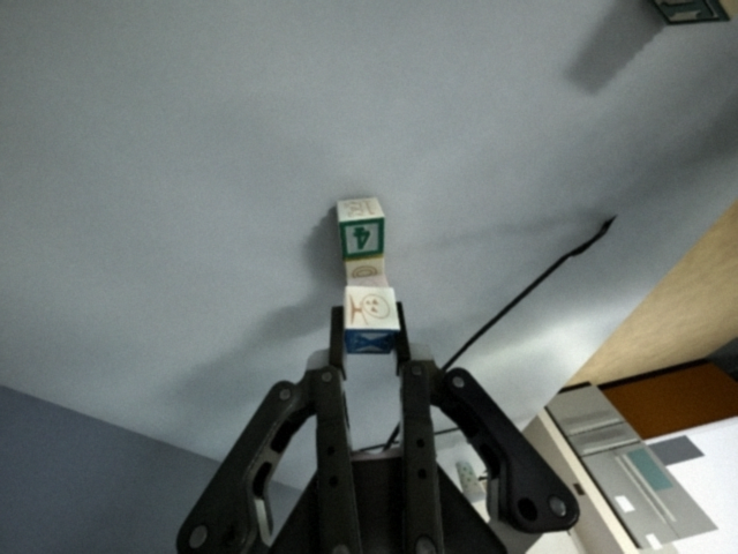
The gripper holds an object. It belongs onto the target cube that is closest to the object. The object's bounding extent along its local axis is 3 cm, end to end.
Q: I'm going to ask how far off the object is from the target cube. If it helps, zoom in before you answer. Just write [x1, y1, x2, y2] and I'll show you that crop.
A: [300, 230, 420, 350]
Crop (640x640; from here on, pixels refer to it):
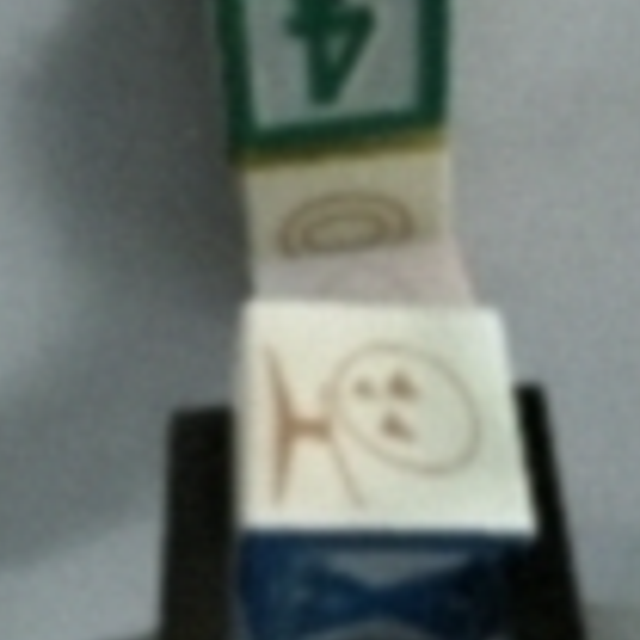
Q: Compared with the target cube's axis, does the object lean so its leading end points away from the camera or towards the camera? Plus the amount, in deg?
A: towards, 4°
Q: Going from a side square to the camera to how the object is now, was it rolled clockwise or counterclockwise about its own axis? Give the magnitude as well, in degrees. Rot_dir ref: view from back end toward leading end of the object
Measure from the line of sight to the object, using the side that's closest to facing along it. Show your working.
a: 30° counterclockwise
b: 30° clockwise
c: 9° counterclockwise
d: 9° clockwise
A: Across its leading end, its midline runs from (235,374) to (477,382)
Square to the camera, that would run from (236,386) to (479,370)
So it's rolled about 9° clockwise
Answer: d
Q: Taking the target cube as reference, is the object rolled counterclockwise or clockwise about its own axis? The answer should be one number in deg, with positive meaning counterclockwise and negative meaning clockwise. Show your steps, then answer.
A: Across its leading end, its midline runs from (235,374) to (477,382)
Matched to the target cube, that would run from (235,385) to (479,371)
So it's rolled about 8° clockwise
Answer: -8
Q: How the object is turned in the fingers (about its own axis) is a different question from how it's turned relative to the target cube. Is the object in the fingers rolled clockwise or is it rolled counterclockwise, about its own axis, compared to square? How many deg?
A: clockwise, 9°
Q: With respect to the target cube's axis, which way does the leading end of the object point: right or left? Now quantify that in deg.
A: right, 7°
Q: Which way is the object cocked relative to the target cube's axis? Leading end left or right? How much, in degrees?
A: right, 7°
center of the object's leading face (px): (358,378)
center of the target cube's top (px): (347,203)
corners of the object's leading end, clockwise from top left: (241,294), (500,304), (457,450), (229,444)
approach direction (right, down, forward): [-0.17, -0.66, 0.73]
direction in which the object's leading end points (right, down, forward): [-0.06, -0.73, 0.68]
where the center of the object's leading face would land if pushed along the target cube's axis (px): (319,208)
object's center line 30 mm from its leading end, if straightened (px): (405,585)
